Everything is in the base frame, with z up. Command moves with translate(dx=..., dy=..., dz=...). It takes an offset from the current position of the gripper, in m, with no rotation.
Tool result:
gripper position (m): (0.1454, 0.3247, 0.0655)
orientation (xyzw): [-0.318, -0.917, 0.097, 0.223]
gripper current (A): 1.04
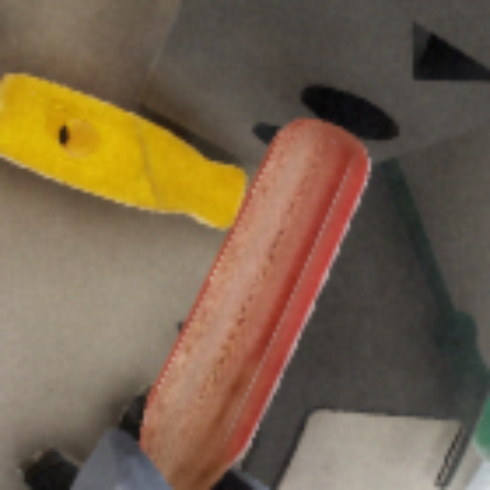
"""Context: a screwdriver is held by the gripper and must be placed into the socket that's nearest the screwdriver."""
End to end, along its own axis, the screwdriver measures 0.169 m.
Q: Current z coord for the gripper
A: 0.0655
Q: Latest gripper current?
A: 1.04 A
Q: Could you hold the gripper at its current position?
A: translate(dx=0.0000, dy=0.0000, dz=0.0000)
